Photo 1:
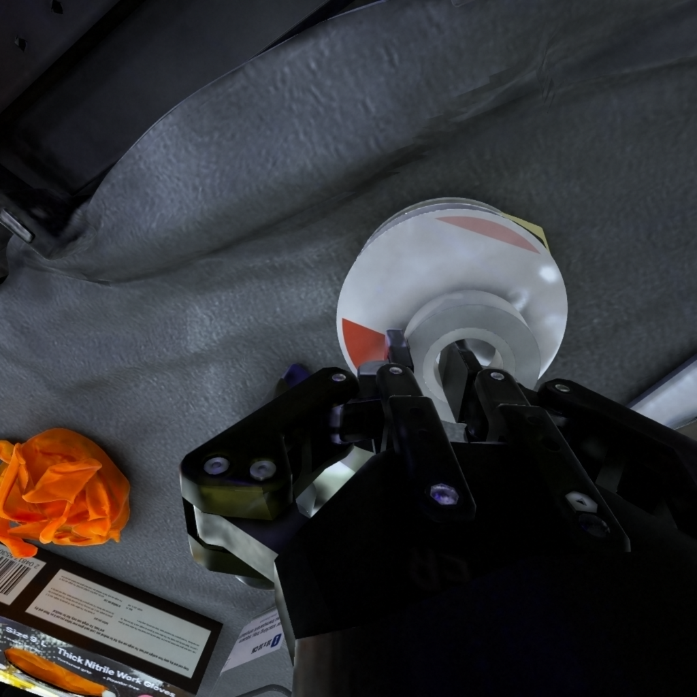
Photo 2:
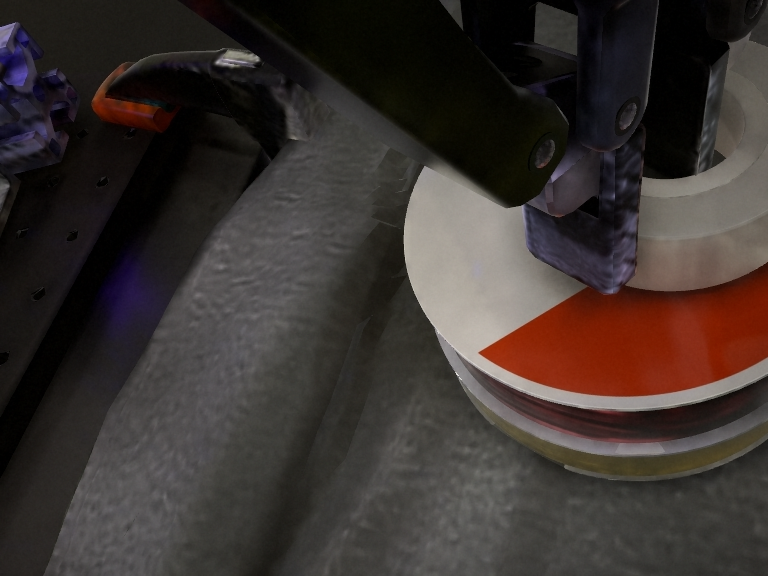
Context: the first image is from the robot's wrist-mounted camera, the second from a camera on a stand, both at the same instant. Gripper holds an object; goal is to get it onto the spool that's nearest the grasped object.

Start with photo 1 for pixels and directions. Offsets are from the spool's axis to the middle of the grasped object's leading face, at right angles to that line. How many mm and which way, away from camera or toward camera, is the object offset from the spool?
10.8 mm away from the camera.
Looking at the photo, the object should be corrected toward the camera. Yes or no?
Yes
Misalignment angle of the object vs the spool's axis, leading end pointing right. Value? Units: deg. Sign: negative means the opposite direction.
1
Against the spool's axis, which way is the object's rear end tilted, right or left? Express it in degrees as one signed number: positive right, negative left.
-1
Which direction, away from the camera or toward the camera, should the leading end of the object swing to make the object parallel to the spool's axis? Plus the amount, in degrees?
toward, 1 deg
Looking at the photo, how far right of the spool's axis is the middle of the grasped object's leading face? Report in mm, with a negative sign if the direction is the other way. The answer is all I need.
5.4
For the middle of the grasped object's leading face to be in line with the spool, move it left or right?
left
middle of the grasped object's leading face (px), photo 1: (464, 348)
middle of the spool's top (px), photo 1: (446, 327)
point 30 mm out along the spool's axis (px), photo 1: (452, 358)
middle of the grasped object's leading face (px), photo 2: (669, 186)
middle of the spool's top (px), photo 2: (612, 204)
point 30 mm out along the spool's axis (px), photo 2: (607, 108)
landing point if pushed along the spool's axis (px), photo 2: (668, 194)
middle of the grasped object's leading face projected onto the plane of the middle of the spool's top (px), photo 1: (463, 346)
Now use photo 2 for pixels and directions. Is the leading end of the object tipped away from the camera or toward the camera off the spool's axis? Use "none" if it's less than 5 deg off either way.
none
